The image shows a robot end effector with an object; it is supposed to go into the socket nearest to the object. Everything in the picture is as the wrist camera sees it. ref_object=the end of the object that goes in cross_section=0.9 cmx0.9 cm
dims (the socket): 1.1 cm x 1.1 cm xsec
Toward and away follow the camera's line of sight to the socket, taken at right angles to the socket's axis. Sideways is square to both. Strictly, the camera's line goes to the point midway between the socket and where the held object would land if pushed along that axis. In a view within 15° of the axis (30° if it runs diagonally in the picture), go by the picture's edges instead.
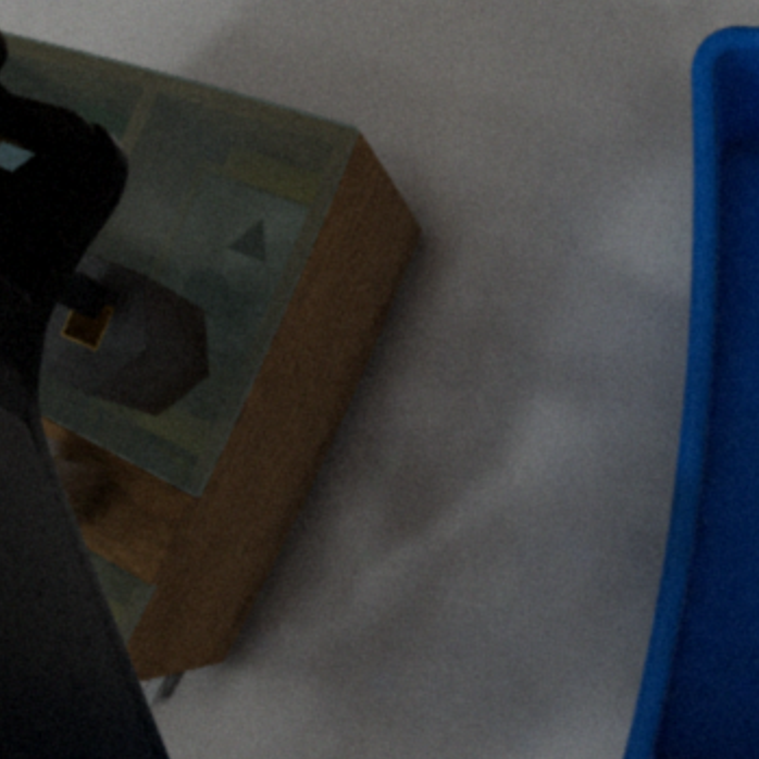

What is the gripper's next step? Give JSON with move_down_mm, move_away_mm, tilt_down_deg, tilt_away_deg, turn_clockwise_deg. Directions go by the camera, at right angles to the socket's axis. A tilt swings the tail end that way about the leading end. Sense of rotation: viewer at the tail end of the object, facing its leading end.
{"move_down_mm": 5.9, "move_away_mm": 0.0, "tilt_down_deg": 1, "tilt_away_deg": 0, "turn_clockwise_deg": -6}

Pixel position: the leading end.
(95,300)

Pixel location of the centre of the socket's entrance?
(87,321)

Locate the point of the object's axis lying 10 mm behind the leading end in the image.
(77,290)

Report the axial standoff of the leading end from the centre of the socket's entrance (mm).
0.8 mm

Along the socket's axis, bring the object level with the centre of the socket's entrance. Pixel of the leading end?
(97,301)

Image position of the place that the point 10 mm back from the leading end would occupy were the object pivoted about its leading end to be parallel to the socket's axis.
(76,291)
